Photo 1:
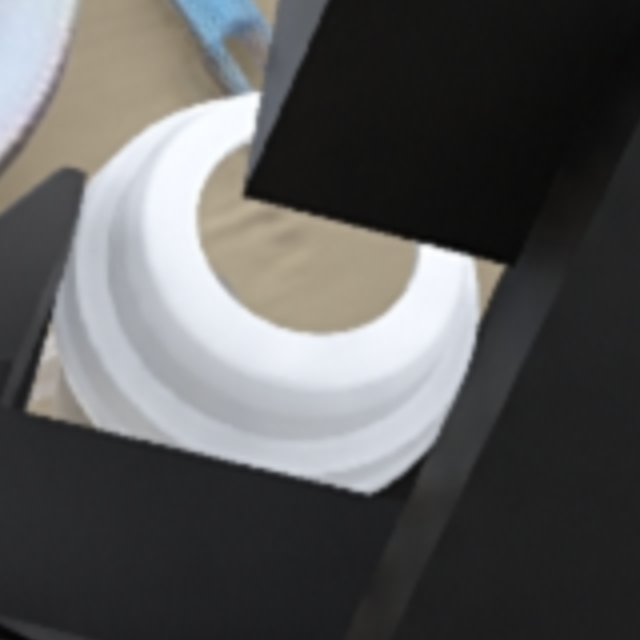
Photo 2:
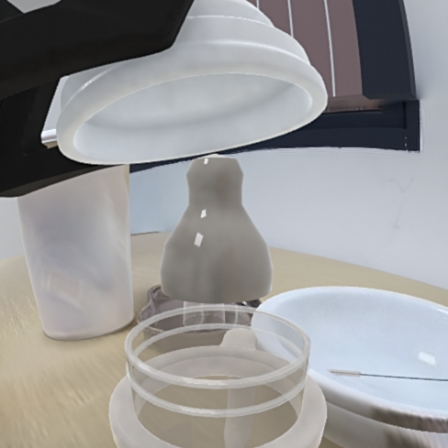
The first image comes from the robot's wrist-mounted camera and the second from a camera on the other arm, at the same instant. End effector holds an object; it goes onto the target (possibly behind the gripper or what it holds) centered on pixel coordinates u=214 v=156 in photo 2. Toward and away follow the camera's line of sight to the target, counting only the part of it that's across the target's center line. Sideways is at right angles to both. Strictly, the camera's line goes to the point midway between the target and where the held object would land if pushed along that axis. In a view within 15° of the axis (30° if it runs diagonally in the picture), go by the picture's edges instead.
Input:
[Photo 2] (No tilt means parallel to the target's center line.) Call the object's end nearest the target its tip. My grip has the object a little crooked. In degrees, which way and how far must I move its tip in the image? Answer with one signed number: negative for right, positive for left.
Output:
9°
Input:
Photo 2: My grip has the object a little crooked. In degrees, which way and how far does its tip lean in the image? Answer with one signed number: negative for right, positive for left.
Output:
-9°
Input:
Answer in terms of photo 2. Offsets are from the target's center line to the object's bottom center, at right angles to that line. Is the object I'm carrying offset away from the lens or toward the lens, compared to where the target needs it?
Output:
It's offset toward the lens.
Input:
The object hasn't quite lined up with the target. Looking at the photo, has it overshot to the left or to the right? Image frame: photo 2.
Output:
It has overshot to the left.
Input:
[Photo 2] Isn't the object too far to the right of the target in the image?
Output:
No
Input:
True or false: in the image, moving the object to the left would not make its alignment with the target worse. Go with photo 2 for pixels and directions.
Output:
False
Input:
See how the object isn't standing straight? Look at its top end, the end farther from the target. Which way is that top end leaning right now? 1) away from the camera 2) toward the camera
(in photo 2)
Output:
1
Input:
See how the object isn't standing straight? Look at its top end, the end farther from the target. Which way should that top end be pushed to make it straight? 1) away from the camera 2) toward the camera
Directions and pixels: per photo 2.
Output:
2
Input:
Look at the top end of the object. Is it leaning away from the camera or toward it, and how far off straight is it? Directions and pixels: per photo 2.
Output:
Away from the camera, 5 degrees
